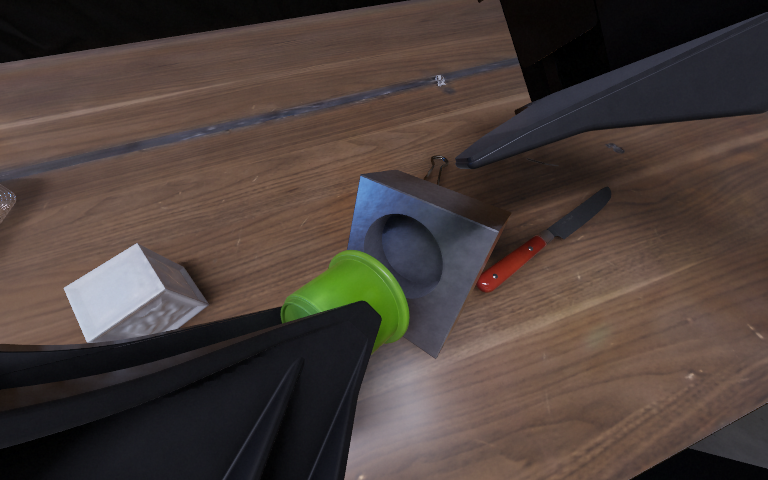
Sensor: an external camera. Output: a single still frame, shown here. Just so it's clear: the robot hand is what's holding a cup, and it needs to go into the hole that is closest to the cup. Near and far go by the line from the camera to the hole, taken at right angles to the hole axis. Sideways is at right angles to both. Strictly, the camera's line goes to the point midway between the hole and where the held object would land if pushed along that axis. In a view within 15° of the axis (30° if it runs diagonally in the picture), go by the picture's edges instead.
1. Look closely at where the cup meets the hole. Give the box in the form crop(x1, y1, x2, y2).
crop(290, 180, 490, 380)
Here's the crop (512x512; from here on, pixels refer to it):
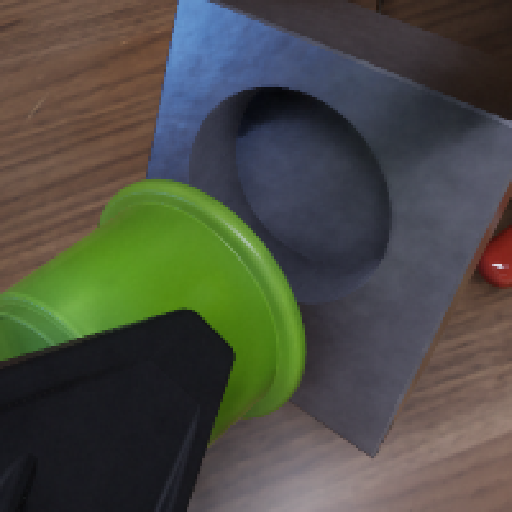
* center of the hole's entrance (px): (280, 199)
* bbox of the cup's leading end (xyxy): [104, 177, 307, 410]
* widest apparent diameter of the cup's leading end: 266 px
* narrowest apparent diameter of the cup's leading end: 156 px
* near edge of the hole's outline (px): (362, 136)
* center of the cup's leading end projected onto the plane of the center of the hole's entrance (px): (279, 232)

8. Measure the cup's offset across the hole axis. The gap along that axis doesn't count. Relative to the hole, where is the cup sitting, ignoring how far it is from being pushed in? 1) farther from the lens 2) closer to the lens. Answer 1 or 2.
1
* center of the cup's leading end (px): (195, 298)
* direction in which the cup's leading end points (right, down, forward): [0.60, -0.36, 0.72]

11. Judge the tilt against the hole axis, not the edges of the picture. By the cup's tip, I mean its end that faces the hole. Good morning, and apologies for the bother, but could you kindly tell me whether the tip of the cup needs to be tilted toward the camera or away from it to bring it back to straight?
Away

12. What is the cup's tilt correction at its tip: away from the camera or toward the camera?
The tip needs 7° away from the camera.
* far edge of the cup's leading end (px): (140, 336)
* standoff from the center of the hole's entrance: 32.7 mm
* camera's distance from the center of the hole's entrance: 14.8 cm
